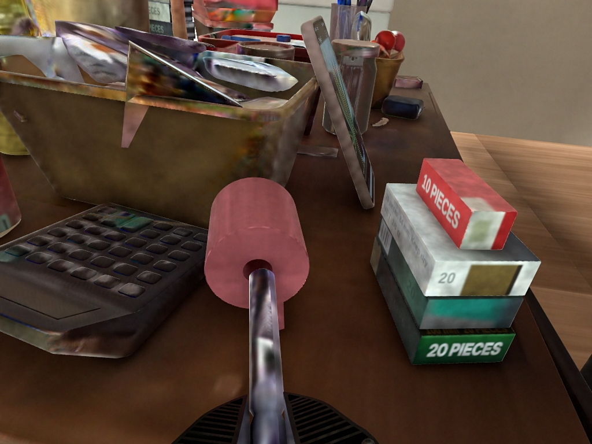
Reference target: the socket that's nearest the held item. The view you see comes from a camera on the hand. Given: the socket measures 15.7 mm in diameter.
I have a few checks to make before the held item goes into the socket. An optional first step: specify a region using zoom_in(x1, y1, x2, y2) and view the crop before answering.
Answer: zoom_in(150, 190, 290, 330)
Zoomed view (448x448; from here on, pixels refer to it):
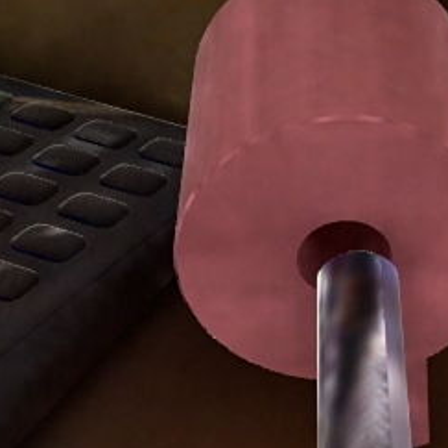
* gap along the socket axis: 0.0044 m
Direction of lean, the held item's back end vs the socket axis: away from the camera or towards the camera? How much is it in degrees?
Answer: away, 12°
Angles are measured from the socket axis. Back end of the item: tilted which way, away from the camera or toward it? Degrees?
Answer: Away from the camera, 12°
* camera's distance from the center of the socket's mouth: 21.1 cm
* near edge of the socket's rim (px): (341, 220)
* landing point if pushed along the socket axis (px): (356, 249)
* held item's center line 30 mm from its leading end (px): (363, 428)
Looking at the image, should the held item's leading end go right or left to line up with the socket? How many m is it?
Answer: left, 0.0020 m
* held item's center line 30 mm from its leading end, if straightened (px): (368, 400)
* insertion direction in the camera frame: [-0.12, -0.53, 0.84]
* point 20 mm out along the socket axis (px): (350, 341)
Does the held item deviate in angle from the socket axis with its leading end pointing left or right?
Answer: right
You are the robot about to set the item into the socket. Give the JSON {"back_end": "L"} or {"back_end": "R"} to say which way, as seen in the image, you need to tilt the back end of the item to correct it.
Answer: {"back_end": "R"}
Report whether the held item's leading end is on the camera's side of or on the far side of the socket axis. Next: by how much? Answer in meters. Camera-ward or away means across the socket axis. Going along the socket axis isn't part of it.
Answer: camera's side, 0.0018 m
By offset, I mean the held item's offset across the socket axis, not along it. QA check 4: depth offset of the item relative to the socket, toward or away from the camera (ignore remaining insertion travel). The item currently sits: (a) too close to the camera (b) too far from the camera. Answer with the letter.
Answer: a
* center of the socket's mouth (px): (344, 258)
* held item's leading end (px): (357, 265)
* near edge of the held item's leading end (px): (355, 244)
